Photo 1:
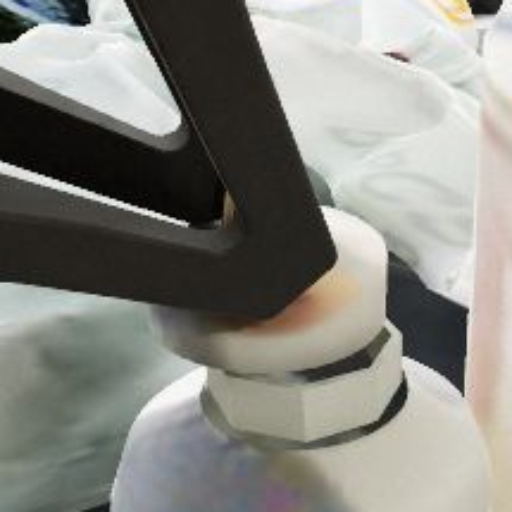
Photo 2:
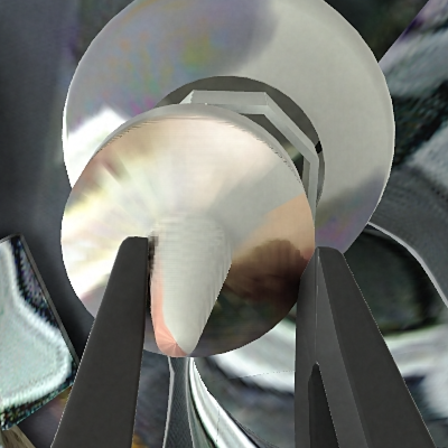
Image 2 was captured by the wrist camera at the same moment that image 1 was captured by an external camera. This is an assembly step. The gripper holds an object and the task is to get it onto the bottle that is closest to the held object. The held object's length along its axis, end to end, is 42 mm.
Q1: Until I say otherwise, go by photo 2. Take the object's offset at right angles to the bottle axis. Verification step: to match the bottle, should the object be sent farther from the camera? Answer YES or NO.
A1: NO

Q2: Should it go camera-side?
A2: Yes.

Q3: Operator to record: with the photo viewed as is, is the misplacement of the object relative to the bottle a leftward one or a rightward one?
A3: Leftward

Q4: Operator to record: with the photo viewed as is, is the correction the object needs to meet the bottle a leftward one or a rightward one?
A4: Rightward
